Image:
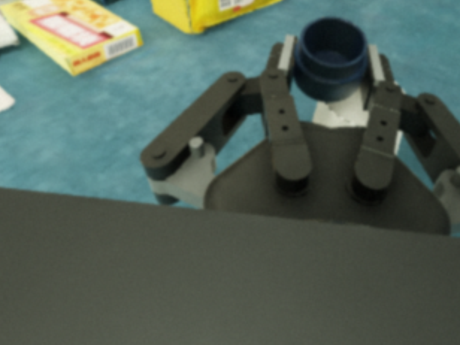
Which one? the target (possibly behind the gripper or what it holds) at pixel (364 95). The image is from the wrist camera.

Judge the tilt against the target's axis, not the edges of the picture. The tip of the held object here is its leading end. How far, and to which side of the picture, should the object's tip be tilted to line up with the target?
3° to the right
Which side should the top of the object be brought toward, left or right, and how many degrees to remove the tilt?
Left, 3°
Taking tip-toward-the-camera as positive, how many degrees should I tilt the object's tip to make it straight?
15 degrees
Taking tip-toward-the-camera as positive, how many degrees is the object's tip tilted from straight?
-15 degrees
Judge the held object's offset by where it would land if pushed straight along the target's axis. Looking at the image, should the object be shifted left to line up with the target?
No
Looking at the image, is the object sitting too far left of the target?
Yes
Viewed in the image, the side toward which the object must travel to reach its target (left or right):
Right
